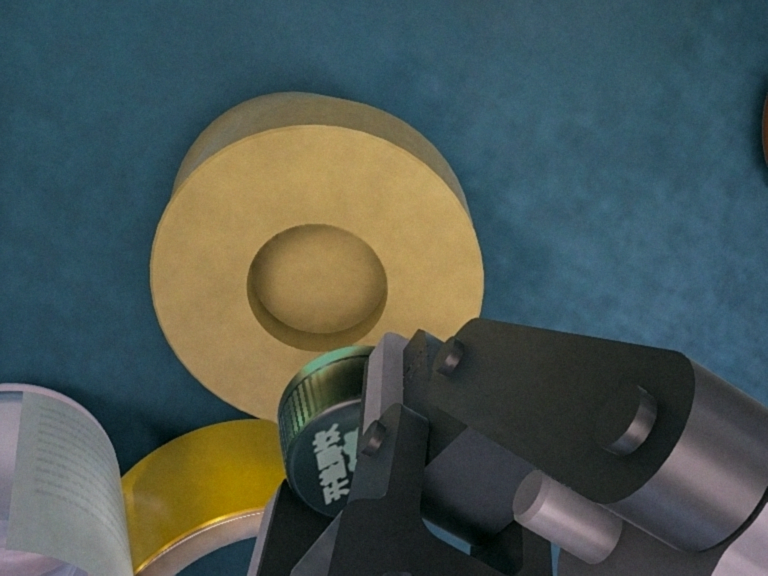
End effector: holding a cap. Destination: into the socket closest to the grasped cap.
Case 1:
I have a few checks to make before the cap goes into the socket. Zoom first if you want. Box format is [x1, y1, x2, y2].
[170, 110, 530, 470]
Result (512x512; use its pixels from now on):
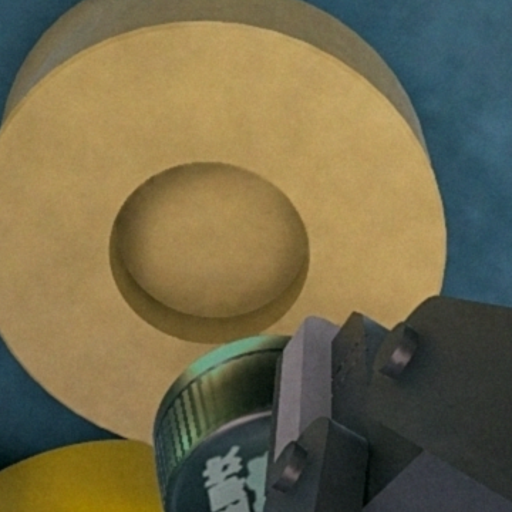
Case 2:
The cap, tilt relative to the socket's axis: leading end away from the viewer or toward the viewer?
toward
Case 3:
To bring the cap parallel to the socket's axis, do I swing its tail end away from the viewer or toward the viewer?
toward
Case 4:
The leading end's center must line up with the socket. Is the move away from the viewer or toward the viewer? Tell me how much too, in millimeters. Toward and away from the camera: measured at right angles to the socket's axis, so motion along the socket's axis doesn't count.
9.6 mm toward
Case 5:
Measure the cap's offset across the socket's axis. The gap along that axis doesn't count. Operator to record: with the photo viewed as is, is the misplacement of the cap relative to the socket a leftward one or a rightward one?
Rightward
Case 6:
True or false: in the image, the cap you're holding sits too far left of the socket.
False
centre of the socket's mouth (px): (209, 255)
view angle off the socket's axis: 25 degrees
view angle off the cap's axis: 38 degrees
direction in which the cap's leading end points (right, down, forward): [-0.22, -0.48, 0.85]
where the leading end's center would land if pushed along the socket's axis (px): (266, 314)
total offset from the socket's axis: 14.0 mm
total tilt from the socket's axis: 13 degrees
